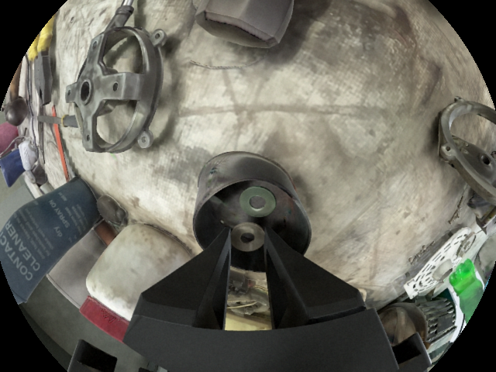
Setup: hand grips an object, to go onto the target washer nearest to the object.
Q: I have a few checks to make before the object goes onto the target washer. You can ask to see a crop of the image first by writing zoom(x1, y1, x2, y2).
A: zoom(190, 150, 300, 260)
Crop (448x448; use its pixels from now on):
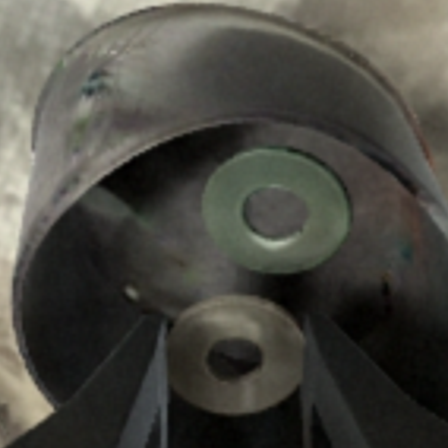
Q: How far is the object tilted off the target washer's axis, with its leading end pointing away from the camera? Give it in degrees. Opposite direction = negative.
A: 9
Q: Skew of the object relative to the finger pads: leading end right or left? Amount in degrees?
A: Hard to tell from this view: somewhere between 42 degrees left and 18 degrees right. A closer look or another angle would help.
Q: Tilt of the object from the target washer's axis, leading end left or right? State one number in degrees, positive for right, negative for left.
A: -8
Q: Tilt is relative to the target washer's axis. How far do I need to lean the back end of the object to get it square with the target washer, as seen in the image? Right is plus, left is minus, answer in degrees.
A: -8°
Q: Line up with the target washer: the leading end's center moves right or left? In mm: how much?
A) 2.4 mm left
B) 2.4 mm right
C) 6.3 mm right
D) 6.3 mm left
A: B
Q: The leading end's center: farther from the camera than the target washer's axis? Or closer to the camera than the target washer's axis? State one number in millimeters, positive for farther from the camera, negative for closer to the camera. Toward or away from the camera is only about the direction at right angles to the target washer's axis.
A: 13.3
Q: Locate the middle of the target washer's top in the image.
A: (276, 215)
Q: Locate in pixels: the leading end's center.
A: (234, 353)
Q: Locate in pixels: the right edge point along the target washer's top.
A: (350, 230)
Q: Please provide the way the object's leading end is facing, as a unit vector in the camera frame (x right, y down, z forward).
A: [-0.02, -0.37, 0.93]
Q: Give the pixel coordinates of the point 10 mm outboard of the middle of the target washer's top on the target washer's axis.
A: (269, 250)
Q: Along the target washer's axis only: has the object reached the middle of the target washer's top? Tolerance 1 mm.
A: no
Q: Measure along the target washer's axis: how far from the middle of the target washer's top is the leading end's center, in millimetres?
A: 21.4 mm
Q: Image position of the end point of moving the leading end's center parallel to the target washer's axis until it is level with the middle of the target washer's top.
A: (252, 271)
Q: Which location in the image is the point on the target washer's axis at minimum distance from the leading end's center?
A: (261, 297)
